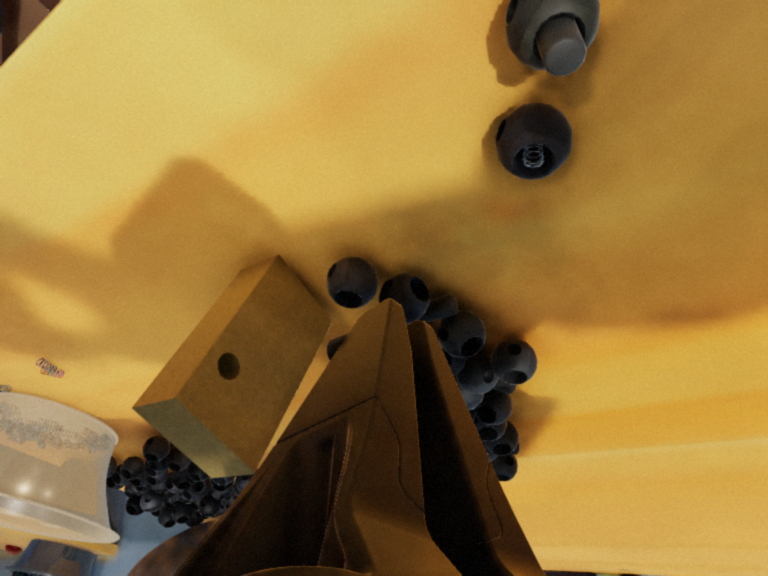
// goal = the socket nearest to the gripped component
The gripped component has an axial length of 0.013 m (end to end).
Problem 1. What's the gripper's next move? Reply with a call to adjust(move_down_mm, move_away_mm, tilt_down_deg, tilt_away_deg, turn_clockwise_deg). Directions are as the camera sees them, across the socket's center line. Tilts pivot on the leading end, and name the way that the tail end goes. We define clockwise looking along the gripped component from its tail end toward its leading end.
adjust(-3.8, 3.7, 5, -4, 0)
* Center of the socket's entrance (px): (229, 366)
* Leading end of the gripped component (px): (335, 353)
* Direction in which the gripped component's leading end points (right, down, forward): [-0.82, 0.34, 0.46]
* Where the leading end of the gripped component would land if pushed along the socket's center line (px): (221, 381)
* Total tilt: 6 degrees
